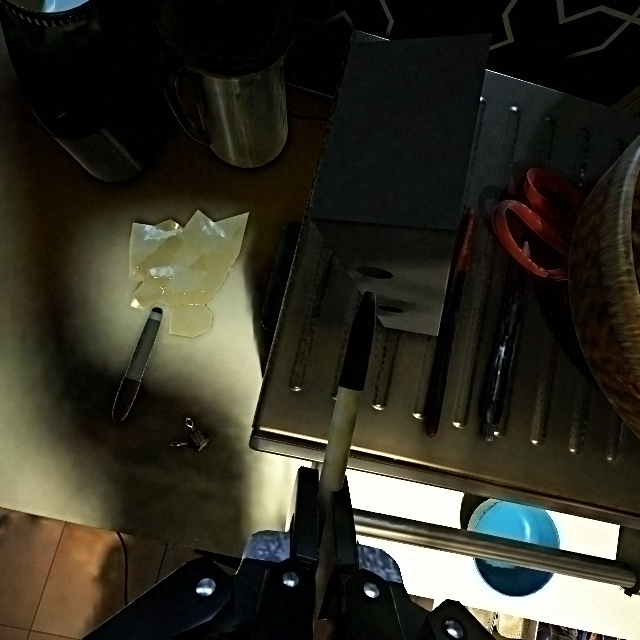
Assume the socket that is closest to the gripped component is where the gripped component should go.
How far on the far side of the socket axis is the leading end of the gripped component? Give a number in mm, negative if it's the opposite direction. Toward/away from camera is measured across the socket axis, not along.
1.7

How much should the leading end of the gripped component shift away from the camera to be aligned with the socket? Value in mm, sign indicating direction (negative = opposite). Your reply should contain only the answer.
-1.7

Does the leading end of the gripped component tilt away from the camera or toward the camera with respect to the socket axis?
Toward

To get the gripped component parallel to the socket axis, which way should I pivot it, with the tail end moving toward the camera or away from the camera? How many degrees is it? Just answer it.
2° toward
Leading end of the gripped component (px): (370, 292)
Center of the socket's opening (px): (374, 272)
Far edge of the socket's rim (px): (373, 277)
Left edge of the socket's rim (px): (355, 269)
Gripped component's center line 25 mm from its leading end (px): (355, 362)
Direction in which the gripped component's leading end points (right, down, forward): [0.21, -0.97, 0.10]
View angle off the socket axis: 74°
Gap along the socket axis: 6.7 mm
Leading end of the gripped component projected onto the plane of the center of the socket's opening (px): (374, 274)
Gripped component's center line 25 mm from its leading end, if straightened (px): (355, 362)
